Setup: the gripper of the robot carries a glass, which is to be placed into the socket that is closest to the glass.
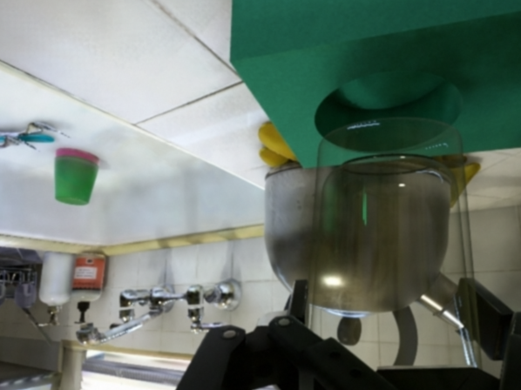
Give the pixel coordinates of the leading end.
(386, 138)
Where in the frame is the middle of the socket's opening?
(385, 120)
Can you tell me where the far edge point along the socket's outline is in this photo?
(386, 151)
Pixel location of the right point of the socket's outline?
(461, 111)
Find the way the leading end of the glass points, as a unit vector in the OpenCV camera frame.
[-0.01, -1.00, -0.04]
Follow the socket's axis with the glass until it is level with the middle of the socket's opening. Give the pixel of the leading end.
(385, 108)
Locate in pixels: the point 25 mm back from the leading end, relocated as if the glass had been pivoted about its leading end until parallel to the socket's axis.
(388, 190)
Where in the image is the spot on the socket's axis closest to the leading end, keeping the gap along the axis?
(386, 148)
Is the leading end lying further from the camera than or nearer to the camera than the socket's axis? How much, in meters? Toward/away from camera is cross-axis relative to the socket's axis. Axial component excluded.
0.0099 m nearer
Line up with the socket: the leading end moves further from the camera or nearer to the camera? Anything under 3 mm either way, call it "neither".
Further
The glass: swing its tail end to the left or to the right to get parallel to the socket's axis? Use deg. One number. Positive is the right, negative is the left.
2
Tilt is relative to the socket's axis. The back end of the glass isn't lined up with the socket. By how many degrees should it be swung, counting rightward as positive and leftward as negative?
+2°
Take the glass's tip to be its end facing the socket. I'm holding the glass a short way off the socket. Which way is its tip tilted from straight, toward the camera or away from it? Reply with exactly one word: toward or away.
toward
